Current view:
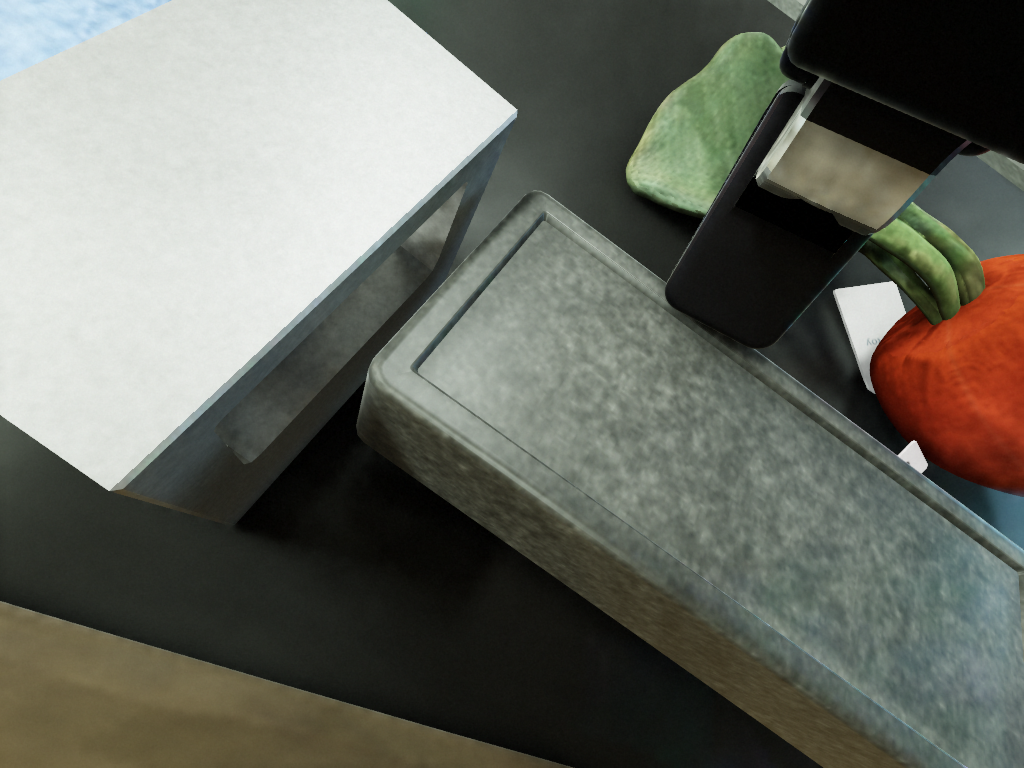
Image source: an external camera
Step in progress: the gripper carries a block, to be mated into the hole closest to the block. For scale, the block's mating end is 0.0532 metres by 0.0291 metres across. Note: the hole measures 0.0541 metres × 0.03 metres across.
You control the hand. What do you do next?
Swing the block's tail end 2.2° toward the bottom of the picture and 2.4° away from the viewer, pivoting on its leading end. Roll it 5.4° anticlockwise, as seen from its tail end. Move the block 12.2 mm toward the bottom of the picture and 9.0 mm toward the viewer. Then guide it straight in.

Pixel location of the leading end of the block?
(442, 306)

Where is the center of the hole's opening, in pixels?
(356, 325)

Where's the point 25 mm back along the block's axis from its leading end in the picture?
(549, 383)

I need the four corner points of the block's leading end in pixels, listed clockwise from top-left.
(533, 182), (489, 271), (349, 433), (361, 368)

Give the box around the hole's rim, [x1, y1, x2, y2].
[211, 178, 469, 468]

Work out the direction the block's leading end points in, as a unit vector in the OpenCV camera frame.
[-0.81, -0.58, -0.04]

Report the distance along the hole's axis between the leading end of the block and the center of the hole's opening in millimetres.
8.2 mm

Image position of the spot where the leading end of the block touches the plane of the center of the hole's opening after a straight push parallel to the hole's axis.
(408, 278)
